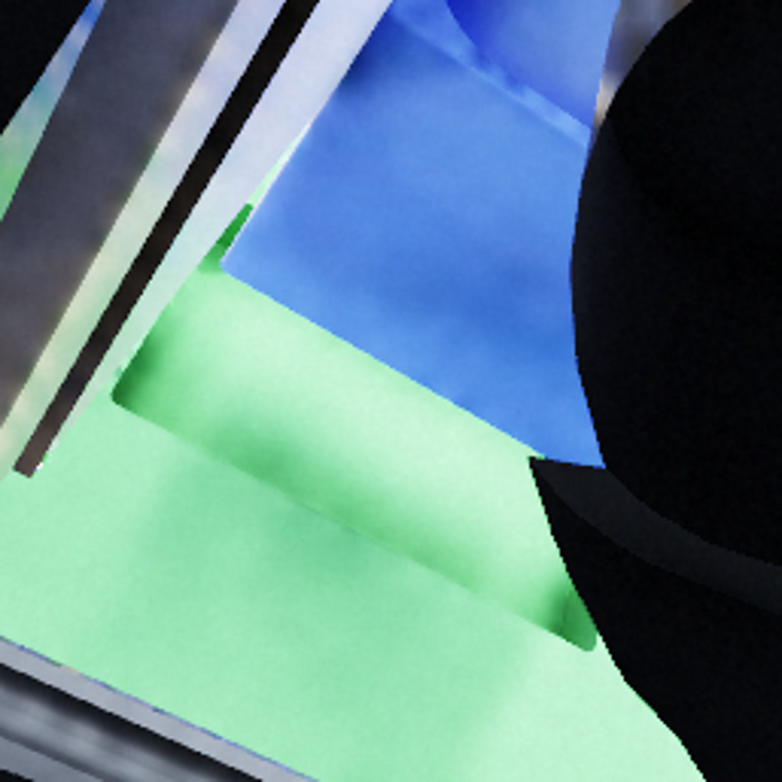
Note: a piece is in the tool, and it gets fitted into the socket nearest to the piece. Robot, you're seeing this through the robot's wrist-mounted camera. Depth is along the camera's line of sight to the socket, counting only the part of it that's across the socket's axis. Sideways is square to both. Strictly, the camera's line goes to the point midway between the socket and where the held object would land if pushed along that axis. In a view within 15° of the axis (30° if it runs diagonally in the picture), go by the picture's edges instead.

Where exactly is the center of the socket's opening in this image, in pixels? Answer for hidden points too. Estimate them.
(410, 421)
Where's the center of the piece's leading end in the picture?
(522, 318)
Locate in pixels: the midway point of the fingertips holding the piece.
(684, 104)
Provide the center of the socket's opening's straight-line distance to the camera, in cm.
15.1 cm
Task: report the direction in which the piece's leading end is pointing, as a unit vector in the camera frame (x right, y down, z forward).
[-0.55, 0.53, 0.65]
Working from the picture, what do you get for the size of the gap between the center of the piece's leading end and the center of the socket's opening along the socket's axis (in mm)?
26
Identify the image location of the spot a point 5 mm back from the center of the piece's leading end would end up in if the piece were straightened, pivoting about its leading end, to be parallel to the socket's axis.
(545, 297)
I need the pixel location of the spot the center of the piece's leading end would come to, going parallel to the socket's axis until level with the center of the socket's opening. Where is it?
(419, 413)
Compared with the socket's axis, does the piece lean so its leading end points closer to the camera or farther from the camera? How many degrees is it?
1° closer
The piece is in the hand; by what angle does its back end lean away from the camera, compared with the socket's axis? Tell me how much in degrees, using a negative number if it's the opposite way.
+1
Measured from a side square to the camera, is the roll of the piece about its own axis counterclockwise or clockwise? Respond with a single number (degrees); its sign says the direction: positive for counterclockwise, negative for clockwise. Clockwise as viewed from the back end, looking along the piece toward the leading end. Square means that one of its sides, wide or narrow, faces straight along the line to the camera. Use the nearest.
+20
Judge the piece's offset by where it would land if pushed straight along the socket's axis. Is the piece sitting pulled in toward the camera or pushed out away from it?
Pushed out away from the camera, 2 mm.
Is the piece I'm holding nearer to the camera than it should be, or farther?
It's farther than it should be.
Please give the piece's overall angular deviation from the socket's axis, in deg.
1
